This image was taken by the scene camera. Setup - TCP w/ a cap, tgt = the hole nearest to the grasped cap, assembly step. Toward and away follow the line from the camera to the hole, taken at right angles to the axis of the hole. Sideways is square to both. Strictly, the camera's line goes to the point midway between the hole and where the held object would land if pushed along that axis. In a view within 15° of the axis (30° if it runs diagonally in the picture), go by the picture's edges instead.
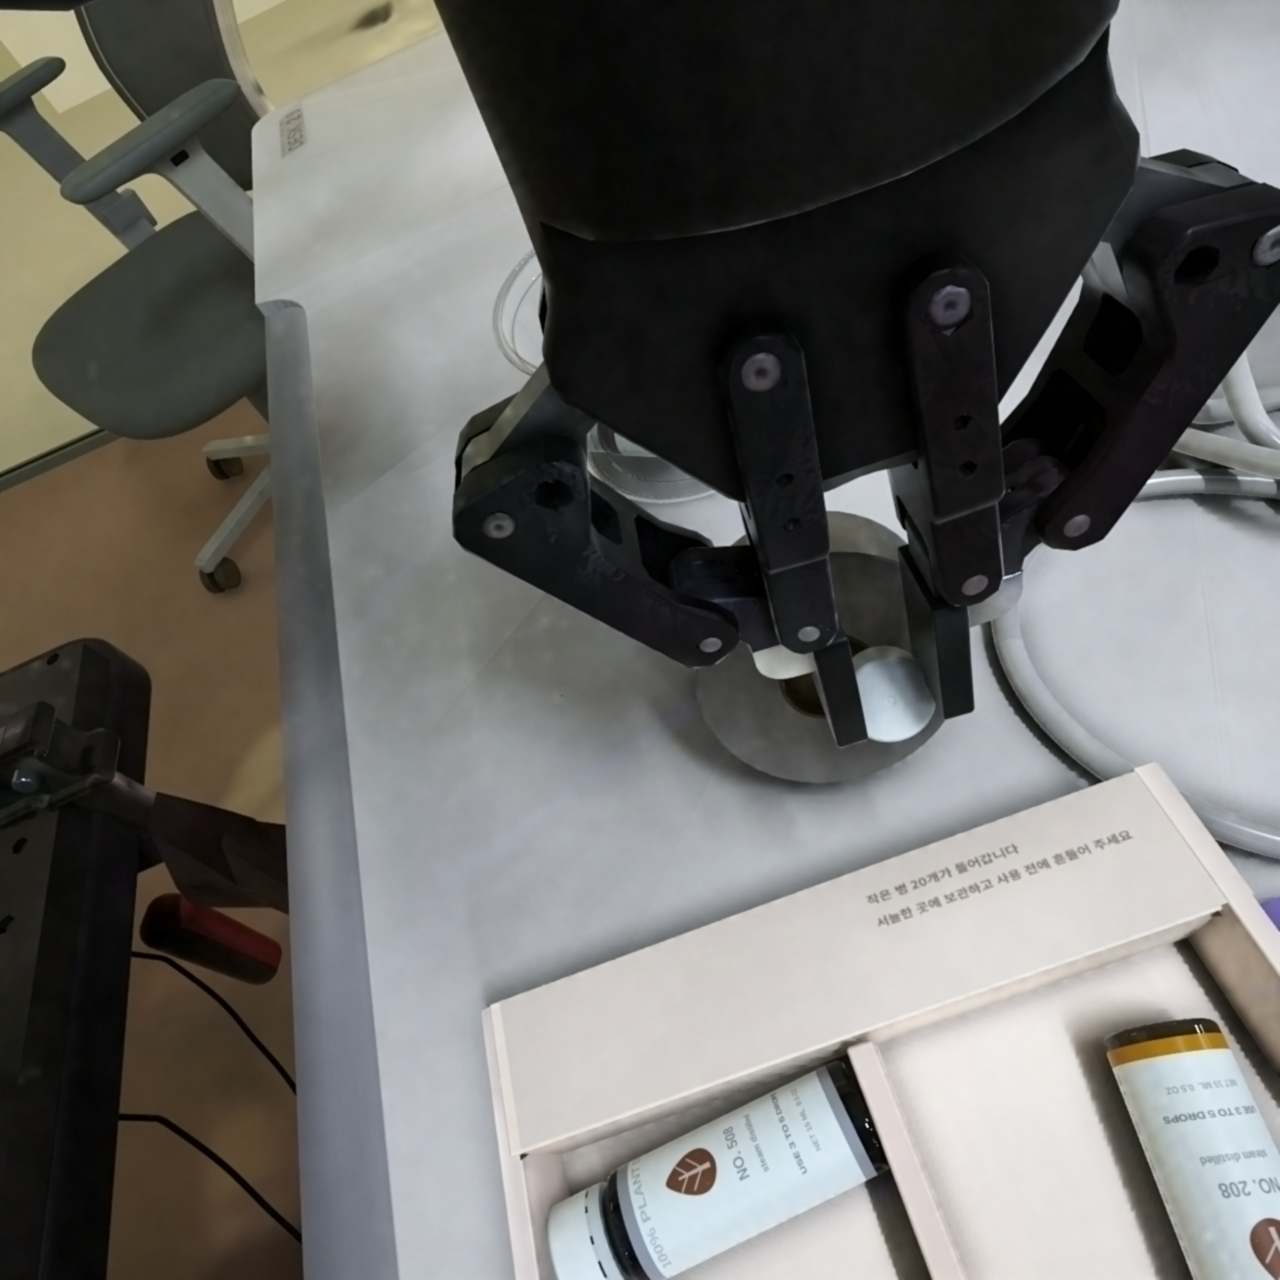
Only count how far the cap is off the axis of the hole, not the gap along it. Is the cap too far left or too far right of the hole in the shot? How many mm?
Right, 11.5 mm

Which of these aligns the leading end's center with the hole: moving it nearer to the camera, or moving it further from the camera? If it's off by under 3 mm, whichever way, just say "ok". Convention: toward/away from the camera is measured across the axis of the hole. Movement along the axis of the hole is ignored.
ok

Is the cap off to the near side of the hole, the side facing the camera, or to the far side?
near

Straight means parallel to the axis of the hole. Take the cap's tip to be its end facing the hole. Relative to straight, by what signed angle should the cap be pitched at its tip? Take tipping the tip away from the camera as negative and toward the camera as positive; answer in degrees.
+14°

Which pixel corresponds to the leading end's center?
(882, 688)

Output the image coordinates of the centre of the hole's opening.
(829, 677)

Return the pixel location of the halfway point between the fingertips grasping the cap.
(890, 697)

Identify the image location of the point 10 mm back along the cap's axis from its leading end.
(890, 700)

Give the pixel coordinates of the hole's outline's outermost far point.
(843, 712)

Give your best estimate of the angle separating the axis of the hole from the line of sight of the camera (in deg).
33

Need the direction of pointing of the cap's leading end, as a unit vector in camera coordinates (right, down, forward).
[0.08, -0.24, 0.97]

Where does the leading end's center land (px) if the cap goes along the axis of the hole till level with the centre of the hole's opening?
(869, 659)

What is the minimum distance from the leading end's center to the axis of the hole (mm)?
11.6
